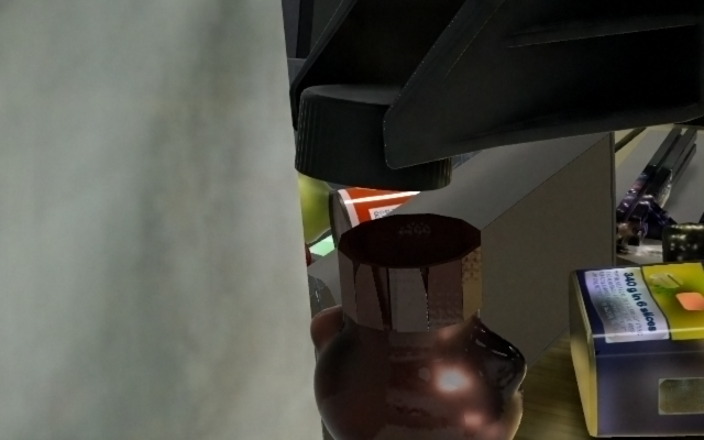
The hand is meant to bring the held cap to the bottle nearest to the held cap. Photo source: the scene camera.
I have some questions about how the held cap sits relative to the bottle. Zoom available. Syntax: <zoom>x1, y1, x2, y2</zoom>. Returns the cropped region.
<zoom>210, 20, 530, 340</zoom>
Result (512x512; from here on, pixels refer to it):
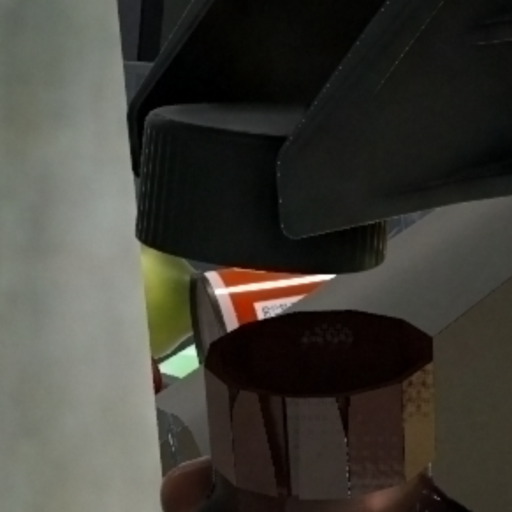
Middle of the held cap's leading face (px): [258, 249]
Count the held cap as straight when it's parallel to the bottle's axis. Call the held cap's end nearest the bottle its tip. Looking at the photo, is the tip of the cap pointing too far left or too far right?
It's pointing too far left.
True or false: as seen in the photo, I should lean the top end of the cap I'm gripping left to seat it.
True
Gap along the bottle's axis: 11 mm
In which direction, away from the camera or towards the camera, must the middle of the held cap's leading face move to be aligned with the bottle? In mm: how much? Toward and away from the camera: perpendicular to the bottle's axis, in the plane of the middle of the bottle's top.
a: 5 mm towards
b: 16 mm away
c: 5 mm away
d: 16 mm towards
d
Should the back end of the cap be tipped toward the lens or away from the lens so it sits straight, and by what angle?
Toward the lens, 7°
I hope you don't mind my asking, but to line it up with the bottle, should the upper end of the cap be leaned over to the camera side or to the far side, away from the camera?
Camera side
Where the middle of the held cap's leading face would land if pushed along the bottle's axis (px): [262, 314]
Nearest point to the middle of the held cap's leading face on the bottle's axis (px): [315, 282]
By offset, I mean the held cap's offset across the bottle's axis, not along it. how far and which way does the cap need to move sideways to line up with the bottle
8 mm right
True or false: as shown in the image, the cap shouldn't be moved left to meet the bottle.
True
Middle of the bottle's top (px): [319, 351]
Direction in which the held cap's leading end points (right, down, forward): [-0.09, 0.96, 0.26]
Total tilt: 11°
